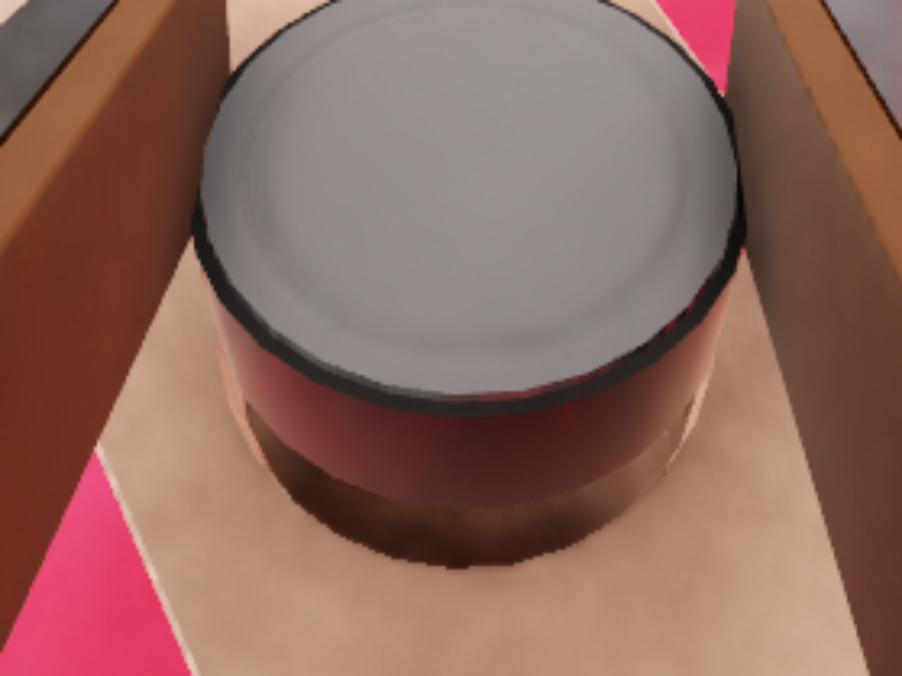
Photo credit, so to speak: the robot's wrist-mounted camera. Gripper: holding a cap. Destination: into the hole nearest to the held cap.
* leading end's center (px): (468, 282)
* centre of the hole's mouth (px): (464, 303)
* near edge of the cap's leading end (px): (490, 519)
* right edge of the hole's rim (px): (714, 284)
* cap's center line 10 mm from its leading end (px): (468, 194)
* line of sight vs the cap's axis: 34 degrees
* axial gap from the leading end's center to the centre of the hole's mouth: 6.4 mm
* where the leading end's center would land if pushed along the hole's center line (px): (470, 307)
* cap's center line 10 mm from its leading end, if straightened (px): (465, 235)
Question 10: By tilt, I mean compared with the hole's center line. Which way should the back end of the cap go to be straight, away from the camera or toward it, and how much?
Toward the camera, 16 degrees.
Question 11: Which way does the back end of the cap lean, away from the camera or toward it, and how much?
Away from the camera, 16 degrees.
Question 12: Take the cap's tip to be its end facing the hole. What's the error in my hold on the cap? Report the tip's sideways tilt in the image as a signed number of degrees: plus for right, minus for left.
-2°
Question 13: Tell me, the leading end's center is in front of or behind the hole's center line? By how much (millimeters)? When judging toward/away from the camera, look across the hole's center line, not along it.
in front, 0.4 mm
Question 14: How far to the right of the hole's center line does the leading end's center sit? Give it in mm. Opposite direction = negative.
0.4
